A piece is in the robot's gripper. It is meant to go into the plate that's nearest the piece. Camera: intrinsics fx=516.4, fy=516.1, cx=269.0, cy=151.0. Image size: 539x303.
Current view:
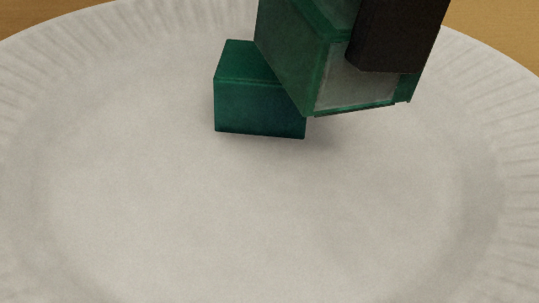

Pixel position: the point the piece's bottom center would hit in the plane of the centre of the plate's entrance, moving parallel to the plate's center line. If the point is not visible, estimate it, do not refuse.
[320, 132]
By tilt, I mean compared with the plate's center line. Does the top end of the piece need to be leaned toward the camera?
No
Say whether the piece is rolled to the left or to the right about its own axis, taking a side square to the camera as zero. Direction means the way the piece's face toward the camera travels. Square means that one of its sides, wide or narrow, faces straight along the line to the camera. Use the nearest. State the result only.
Right
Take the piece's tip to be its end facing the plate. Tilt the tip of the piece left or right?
Right
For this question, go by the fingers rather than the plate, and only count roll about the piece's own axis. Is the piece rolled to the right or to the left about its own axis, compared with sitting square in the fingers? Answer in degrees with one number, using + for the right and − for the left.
-1
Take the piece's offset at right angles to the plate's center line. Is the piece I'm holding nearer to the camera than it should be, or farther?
It's farther than it should be.
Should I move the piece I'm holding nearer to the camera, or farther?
I should move it nearer.
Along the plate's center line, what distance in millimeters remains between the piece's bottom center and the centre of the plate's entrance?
24 mm
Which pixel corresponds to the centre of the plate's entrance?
[255, 138]
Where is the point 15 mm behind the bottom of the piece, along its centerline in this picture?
[339, 31]
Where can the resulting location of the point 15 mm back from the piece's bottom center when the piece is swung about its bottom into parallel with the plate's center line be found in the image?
[334, 28]
